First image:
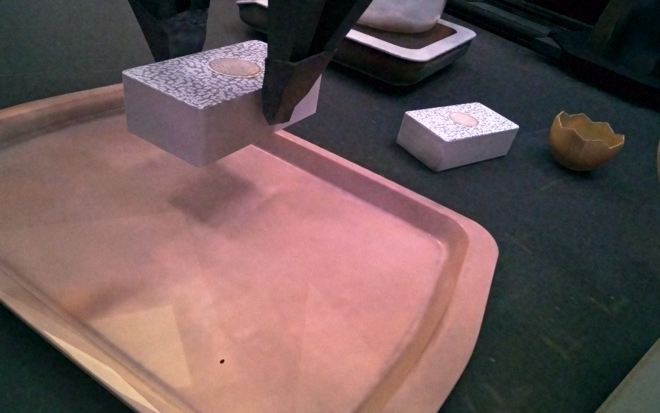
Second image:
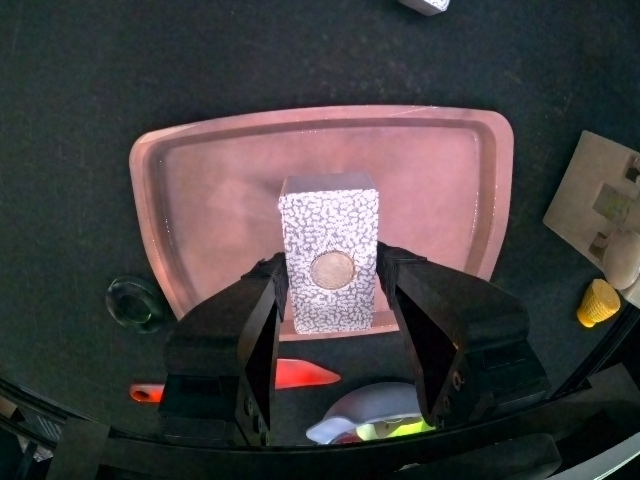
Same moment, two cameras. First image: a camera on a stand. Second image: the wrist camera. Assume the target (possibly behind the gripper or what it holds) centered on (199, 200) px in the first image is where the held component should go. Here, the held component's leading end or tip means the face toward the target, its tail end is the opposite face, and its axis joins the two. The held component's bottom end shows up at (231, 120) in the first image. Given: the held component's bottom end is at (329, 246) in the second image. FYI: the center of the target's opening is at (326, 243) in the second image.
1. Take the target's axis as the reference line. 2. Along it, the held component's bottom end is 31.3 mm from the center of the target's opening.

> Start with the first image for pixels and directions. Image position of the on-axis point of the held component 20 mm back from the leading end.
(233, 70)
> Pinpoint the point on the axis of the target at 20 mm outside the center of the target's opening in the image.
(201, 158)
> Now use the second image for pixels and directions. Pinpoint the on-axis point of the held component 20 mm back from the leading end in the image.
(332, 270)
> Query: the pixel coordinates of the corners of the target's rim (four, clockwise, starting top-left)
(129, 147), (501, 124), (467, 311), (188, 335)
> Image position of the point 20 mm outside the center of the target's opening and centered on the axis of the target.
(329, 261)
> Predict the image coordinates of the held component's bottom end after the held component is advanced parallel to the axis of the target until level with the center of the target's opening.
(324, 217)
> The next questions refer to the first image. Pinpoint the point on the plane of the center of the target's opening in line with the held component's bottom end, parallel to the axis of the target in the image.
(226, 185)
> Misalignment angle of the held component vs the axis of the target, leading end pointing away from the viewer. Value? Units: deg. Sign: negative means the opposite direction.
-1
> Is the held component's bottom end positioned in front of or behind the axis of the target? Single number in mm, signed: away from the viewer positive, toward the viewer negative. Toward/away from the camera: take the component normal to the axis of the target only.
11.9
